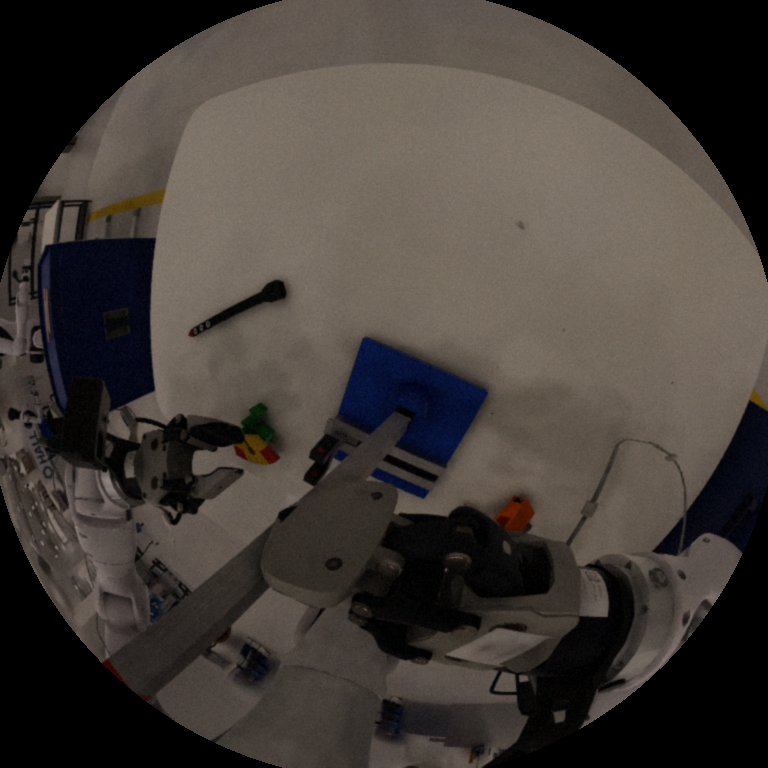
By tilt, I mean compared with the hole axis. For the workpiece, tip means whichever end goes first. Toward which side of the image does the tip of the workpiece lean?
Right
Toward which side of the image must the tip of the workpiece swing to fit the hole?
Left
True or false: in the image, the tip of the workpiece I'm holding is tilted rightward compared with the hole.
True
